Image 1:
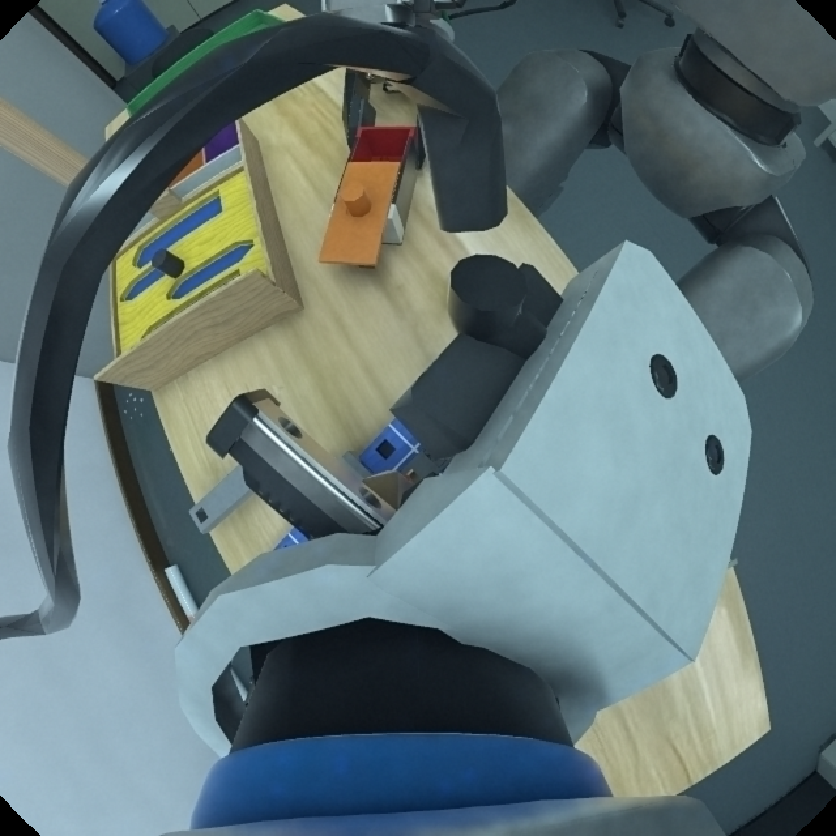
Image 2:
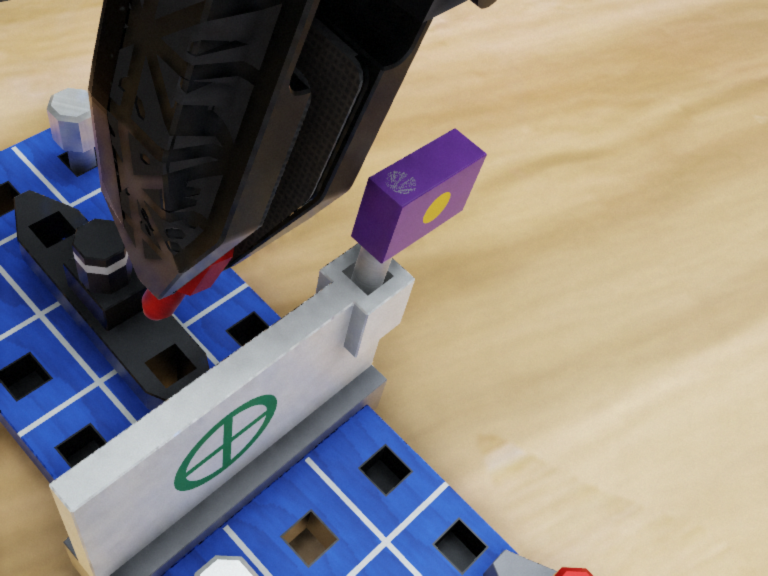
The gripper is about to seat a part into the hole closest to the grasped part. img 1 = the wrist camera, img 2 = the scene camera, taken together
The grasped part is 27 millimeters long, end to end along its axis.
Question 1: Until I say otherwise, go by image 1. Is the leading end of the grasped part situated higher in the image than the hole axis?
yes
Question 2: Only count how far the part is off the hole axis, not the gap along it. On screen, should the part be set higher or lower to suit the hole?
lower
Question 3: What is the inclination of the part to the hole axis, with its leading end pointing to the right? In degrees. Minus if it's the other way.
-2
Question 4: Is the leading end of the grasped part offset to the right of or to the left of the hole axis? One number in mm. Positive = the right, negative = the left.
0
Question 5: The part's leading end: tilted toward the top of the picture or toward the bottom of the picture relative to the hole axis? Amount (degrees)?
21° up
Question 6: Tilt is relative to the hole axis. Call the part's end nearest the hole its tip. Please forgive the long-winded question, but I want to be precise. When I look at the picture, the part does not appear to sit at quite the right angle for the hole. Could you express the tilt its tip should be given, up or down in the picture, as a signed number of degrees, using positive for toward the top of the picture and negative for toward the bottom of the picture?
-21°
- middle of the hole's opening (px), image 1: [411, 479]
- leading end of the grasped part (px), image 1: [405, 478]
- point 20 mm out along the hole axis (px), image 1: [405, 483]
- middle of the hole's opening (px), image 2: [170, 365]
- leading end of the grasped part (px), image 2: [153, 311]
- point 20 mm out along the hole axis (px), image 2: [167, 313]
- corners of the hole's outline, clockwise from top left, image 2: [144, 362], [175, 343], [197, 368], [166, 388]
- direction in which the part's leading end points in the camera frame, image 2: [-0.51, 0.51, 0.69]
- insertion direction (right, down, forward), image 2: [-0.16, 0.56, 0.81]
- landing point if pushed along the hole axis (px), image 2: [158, 364]
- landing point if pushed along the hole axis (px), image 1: [411, 474]
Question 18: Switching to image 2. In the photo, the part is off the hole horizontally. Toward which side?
The left side
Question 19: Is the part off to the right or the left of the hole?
It's off to the left.
